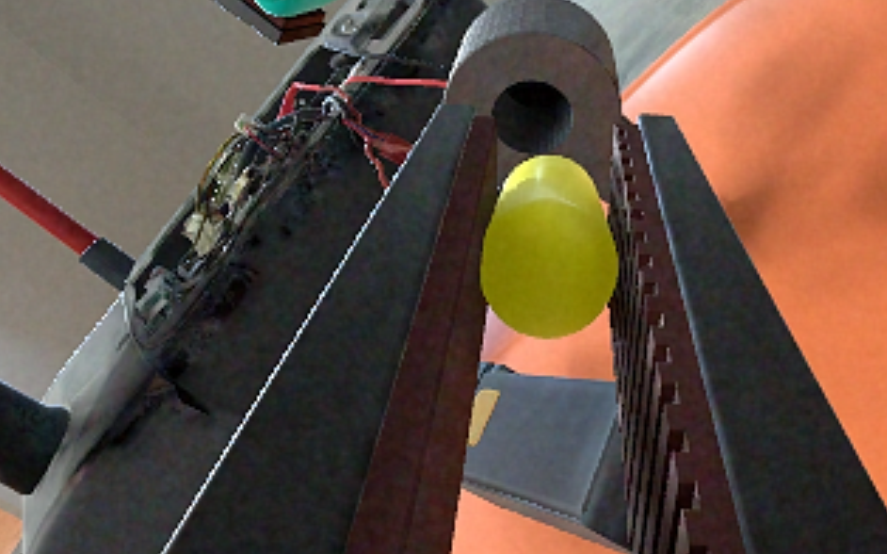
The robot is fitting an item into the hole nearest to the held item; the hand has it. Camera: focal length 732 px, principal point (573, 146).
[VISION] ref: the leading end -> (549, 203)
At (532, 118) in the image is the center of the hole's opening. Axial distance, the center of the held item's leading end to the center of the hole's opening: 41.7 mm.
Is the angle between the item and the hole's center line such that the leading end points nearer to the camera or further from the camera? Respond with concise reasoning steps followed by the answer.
If it were straight, the item would be seen about 32° from end-on
It's seen about 9° from end-on
Its tail end leans 32 - 9 = 23° nearer to the camera, so its leading end points further from the camera
So: Further
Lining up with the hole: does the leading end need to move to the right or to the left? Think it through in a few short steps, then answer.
Leading end at (549, 203), hole at (532, 118)
Gap along the axis ≈ 41.7 mm
Pushed straight in, it lands at (553, 101)
Its miss has a component of 19.9 px to the right
Scale that way ≈ 4.5 px/mm
Offset = 19.9 / 4.5 = 4.4 mm
So: Left
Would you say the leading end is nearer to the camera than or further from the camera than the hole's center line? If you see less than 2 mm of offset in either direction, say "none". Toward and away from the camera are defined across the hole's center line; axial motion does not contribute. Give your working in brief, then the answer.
Leading end at (549, 203), hole at (532, 118)
Gap along the axis ≈ 41.7 mm
Pushed straight in, it lands at (553, 101)
Its miss has a component of 17.9 px nearer to the camera
Scale that way ≈ 4.08 px/mm
Offset = 17.9 / 4.08 = 4.4 mm
So: Nearer
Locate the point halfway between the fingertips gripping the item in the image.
(553, 200)
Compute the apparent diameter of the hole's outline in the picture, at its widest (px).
82 px
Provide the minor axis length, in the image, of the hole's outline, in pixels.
73 px
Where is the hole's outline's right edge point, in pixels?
(573, 121)
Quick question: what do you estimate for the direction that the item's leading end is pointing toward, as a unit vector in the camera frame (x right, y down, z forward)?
[-0.03, -0.08, 1.00]
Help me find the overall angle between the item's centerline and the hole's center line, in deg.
23°
